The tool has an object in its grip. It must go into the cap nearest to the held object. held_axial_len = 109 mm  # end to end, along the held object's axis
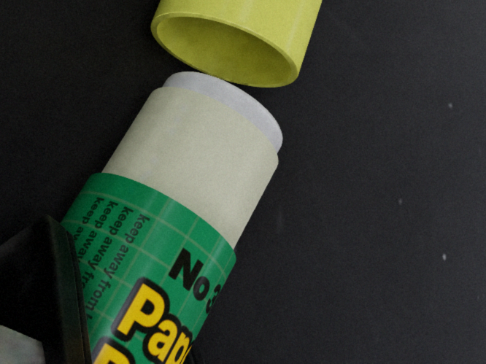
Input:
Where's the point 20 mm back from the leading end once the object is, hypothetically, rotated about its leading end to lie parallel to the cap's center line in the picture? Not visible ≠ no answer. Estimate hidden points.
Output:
[189, 210]
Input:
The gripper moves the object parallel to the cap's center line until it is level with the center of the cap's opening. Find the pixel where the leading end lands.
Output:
[244, 55]
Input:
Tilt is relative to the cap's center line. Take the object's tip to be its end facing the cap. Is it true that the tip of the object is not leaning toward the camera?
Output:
Yes
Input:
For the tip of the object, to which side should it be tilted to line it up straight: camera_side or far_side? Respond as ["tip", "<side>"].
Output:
["tip", "camera_side"]
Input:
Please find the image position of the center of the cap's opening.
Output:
[223, 52]
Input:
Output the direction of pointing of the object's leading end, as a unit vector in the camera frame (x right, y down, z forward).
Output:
[0.47, -0.78, 0.41]
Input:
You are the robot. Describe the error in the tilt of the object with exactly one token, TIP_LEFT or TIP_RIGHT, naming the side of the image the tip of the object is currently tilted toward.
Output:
TIP_RIGHT
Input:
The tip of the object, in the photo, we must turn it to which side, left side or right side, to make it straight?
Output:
left
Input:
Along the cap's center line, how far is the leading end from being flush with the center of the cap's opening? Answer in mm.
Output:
12 mm
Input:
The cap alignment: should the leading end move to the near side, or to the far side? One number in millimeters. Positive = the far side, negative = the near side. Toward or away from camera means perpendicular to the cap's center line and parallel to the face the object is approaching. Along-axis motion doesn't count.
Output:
3
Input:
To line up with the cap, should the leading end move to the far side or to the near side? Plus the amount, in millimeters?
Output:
3 mm to the far side
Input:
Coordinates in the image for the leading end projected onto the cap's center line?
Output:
[203, 107]
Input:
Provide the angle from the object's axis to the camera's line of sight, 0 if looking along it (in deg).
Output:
65.9
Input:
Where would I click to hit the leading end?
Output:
[224, 111]
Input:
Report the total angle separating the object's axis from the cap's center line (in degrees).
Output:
11.7
